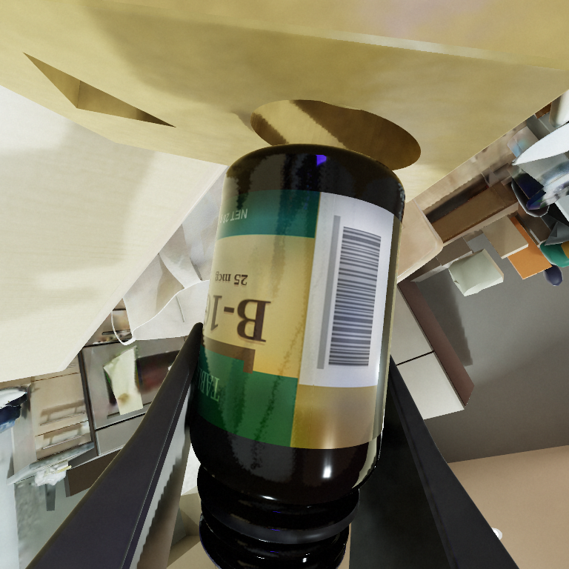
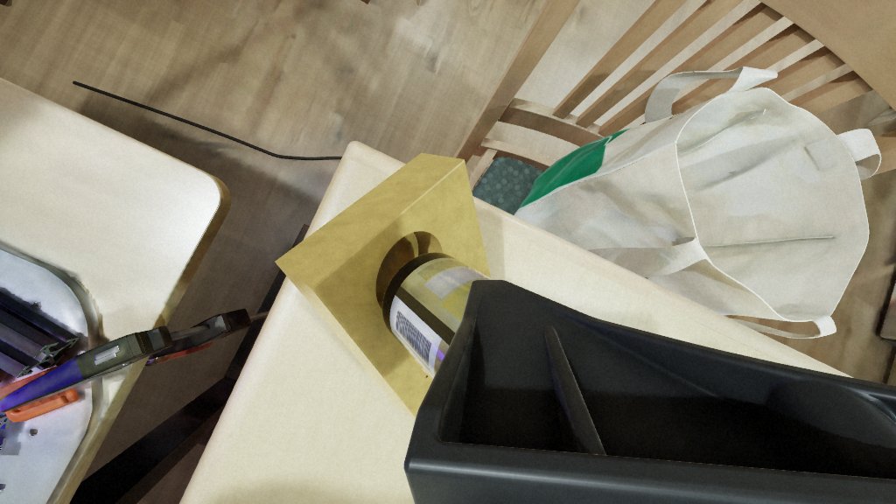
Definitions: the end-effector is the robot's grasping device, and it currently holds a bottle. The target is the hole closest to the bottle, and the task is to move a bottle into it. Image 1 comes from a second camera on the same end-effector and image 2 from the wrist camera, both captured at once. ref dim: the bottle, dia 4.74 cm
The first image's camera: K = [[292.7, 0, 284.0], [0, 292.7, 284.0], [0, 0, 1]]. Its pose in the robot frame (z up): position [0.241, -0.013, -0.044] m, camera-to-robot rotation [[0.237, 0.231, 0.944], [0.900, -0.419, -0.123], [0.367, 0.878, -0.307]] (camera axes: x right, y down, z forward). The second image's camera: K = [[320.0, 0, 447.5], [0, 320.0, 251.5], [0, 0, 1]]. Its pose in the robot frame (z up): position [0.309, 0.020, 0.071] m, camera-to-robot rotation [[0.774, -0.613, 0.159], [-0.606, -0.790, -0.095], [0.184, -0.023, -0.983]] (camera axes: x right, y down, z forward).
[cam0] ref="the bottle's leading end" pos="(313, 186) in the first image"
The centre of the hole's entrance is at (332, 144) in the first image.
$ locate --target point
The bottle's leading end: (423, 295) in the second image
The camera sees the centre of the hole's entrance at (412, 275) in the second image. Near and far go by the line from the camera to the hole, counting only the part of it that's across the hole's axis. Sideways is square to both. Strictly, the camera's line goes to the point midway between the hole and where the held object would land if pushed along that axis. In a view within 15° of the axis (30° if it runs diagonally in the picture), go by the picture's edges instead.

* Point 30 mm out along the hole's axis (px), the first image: (307, 246)
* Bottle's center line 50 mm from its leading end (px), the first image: (291, 371)
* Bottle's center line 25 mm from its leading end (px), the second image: (453, 318)
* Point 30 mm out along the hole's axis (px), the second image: (456, 296)
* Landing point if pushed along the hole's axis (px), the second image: (405, 285)
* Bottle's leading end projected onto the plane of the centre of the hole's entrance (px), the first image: (325, 134)

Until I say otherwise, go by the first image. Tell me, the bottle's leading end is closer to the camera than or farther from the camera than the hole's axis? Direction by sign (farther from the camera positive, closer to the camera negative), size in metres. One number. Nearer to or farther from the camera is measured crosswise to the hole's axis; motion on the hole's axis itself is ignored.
-0.006

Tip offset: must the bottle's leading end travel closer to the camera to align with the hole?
No

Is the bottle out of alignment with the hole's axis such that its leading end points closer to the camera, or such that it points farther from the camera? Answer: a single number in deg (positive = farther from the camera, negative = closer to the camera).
+13

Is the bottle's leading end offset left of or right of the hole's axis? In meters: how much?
Left, 0.002 m

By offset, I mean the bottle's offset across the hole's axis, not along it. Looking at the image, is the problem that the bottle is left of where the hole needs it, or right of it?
It's left of it.

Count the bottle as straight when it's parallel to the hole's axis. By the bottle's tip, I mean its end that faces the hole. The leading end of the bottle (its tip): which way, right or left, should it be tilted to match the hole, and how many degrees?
Right, 7°

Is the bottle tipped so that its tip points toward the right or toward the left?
Its tip points toward the left.

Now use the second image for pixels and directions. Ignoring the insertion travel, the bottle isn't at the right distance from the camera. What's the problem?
It's too close to the camera.

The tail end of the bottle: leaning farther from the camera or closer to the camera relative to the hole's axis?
Closer

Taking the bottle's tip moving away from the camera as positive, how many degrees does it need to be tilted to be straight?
-13°
